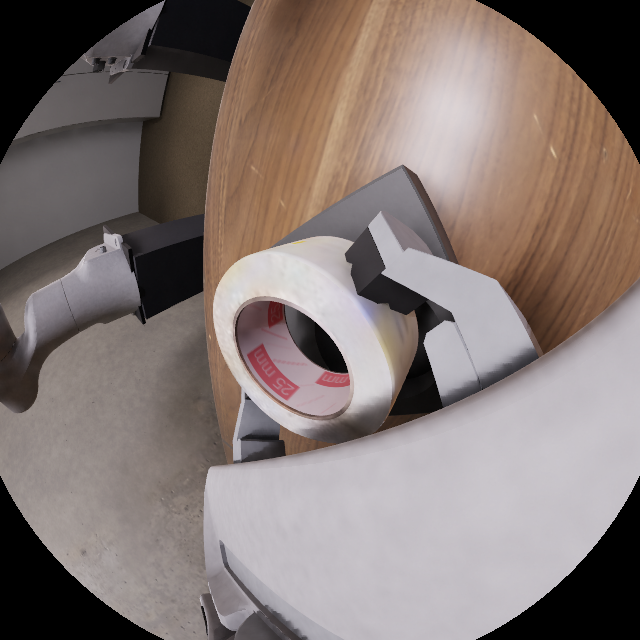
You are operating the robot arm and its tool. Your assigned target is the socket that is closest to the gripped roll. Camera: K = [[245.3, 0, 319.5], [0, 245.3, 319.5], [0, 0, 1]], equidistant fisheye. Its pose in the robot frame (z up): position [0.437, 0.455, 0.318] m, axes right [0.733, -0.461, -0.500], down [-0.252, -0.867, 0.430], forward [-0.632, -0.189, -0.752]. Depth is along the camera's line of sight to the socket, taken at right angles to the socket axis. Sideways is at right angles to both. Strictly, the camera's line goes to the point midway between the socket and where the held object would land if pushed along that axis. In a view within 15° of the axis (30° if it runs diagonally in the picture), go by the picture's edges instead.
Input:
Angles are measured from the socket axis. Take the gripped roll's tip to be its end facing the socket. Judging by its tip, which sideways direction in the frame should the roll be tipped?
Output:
Left
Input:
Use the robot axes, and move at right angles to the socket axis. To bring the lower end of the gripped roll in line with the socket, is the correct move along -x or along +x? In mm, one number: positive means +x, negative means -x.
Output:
-0.5
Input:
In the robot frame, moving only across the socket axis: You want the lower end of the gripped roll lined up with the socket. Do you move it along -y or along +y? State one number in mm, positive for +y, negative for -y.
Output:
-23.9
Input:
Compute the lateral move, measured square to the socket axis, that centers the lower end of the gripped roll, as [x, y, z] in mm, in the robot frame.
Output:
[-0.5, -23.9, 0.0]
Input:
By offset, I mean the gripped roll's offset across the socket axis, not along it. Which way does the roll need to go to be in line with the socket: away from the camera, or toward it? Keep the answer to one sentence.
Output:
It needs to go away from the camera.
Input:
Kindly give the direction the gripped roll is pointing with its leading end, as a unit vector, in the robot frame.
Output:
[0.01, -0.03, -1.00]
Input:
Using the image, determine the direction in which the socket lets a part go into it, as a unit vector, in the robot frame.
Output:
[0.00, 0.00, -1.00]
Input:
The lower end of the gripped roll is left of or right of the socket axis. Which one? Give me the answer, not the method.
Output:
Left
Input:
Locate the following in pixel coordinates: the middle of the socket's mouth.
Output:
(374, 346)
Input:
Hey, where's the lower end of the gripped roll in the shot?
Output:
(329, 325)
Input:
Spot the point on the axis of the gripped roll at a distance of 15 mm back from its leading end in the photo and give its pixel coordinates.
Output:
(308, 344)
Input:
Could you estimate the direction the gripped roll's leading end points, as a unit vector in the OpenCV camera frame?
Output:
[0.52, -0.41, 0.75]
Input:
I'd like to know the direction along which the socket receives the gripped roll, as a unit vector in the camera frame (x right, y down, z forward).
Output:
[0.50, -0.43, 0.75]
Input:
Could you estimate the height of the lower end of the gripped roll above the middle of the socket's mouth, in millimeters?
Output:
23.8
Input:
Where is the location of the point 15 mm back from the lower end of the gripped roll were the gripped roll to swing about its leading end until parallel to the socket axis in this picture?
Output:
(308, 345)
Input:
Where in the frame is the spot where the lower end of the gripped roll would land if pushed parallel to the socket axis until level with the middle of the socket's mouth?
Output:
(354, 302)
